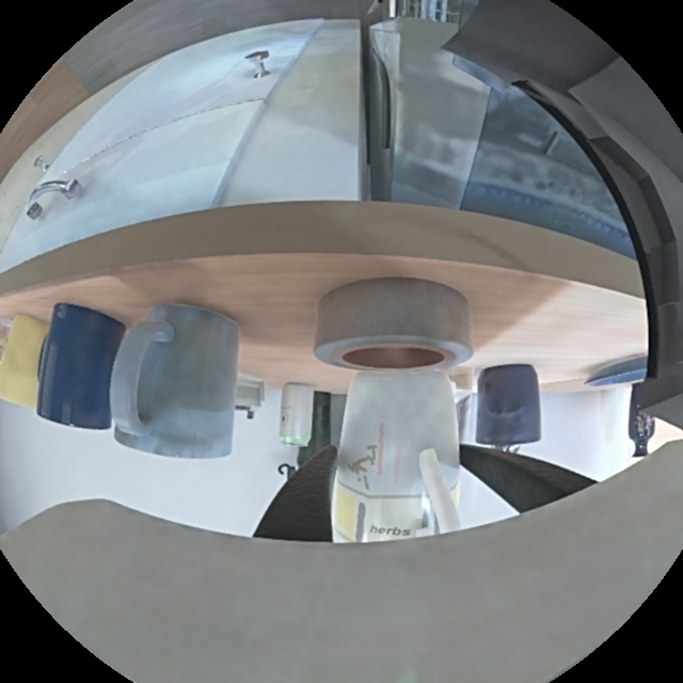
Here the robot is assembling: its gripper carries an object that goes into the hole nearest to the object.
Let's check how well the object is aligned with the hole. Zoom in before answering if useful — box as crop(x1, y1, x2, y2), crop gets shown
crop(230, 270, 540, 580)
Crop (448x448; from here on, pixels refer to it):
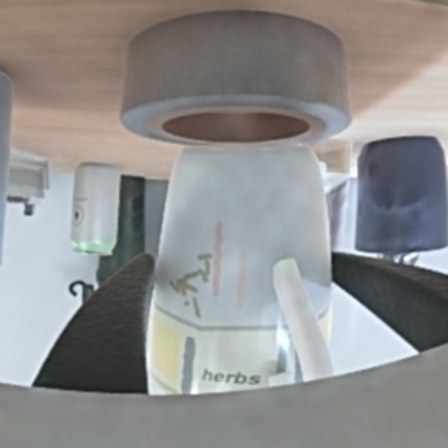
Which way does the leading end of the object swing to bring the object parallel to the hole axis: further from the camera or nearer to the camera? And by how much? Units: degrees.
Further, 11.9°
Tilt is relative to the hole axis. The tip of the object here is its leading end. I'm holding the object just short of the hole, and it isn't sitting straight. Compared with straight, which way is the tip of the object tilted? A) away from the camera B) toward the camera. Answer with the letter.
B
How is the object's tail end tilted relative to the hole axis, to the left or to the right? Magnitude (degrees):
Right, 0.4°
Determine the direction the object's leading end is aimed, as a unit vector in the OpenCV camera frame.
[0.00, -1.00, 0.07]
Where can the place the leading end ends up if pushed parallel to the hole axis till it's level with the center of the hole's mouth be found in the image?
[247, 125]
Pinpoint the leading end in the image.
[246, 146]
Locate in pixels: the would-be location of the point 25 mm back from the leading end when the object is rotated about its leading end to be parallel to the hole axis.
[245, 216]
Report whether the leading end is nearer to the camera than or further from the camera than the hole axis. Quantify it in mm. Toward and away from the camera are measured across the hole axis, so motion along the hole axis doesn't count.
Unclear from this view: somewhere between 17.0 mm nearer and 4.0 mm nearer. A closer look or another angle would help.
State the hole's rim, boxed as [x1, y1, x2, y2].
[161, 111, 310, 142]
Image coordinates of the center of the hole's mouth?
[235, 129]
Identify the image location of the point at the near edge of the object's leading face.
[248, 150]
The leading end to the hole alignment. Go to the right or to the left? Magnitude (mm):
Left, 4.2 mm
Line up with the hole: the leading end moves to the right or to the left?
Left
